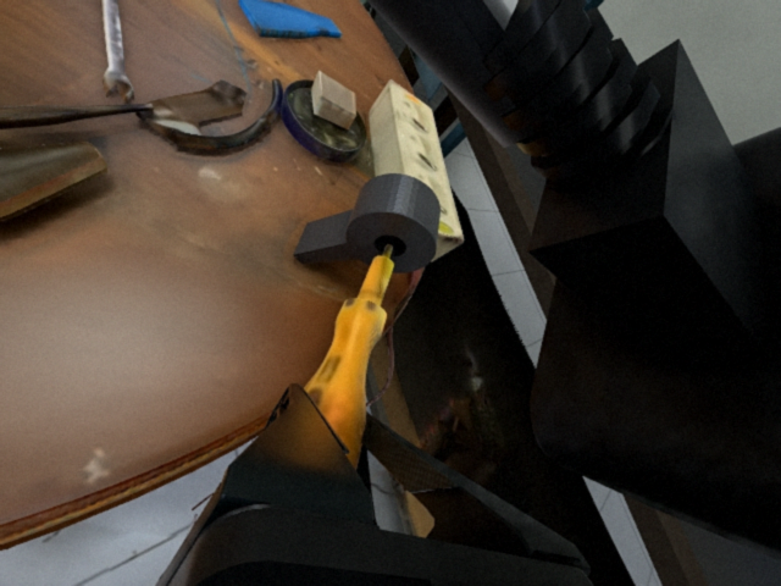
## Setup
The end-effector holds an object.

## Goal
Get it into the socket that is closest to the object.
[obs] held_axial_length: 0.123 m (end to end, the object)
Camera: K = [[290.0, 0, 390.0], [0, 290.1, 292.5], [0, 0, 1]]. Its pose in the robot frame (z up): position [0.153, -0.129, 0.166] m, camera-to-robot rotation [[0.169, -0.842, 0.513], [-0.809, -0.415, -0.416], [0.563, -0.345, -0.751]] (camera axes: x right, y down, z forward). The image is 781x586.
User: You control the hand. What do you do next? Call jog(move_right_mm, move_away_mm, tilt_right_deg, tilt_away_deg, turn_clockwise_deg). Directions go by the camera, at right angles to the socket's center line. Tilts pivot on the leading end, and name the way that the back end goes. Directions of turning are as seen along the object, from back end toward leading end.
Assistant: jog(0.3, 0.1, 6, 0, 0)
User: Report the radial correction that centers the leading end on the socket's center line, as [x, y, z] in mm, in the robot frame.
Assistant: [0.0, -0.3, 0.1]
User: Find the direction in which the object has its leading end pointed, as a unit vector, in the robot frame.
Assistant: [0.99, -0.09, 0.05]
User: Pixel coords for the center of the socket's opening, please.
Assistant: [390, 246]
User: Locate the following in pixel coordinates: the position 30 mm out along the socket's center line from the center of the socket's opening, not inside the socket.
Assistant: [379, 293]
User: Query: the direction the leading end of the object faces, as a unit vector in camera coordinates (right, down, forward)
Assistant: [0.27, -0.82, 0.51]
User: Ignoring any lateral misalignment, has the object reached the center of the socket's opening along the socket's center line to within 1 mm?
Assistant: yes
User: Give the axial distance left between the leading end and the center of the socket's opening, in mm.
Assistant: 0.6
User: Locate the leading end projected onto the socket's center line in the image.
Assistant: [389, 247]
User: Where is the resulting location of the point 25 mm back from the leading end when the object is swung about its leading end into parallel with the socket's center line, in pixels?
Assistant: [380, 285]
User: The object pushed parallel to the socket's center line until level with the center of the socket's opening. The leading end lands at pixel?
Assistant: [389, 246]
